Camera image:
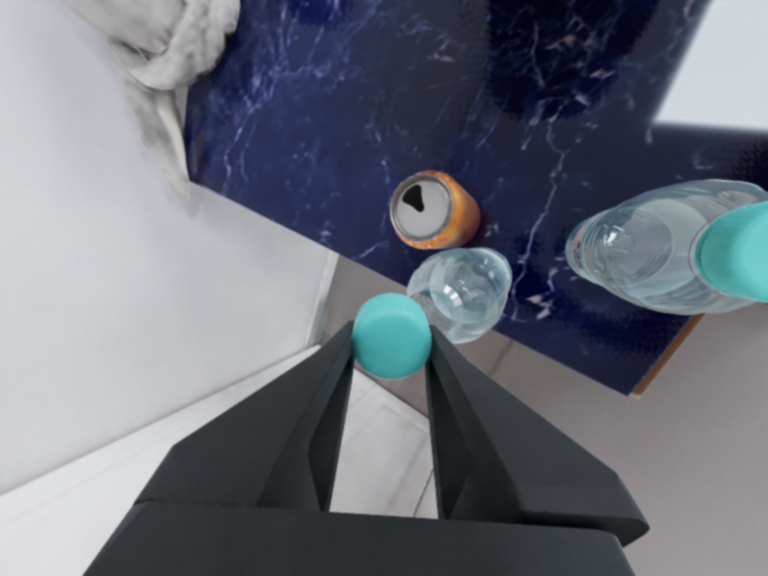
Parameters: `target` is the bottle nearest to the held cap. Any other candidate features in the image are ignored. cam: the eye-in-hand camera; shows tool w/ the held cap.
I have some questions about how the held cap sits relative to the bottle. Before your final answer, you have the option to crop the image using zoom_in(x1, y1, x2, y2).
zoom_in(310, 210, 520, 420)
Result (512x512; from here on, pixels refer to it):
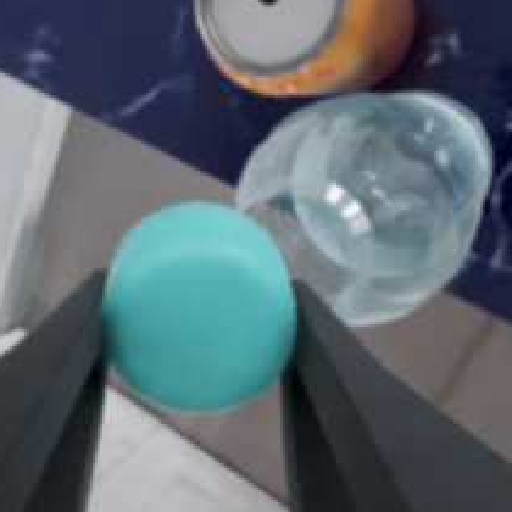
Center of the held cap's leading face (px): [197, 287]
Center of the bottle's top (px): [299, 248]
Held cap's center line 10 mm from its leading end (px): [198, 313]
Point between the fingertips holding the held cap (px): [197, 300]
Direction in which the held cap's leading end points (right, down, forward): [0.02, -0.28, 0.96]
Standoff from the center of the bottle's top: 0.0346 m
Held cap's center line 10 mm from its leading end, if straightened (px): [171, 304]
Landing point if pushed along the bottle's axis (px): [264, 245]
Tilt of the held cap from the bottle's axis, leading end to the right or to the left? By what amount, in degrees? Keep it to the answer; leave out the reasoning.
26° left
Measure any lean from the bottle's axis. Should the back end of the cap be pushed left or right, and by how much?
Left, 26°
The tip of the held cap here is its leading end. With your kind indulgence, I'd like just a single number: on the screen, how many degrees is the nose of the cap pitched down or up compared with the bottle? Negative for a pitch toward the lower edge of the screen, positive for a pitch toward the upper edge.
+7°
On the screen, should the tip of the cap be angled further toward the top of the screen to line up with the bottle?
No
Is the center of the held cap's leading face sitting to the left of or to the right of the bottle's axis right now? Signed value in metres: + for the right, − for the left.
-0.0079
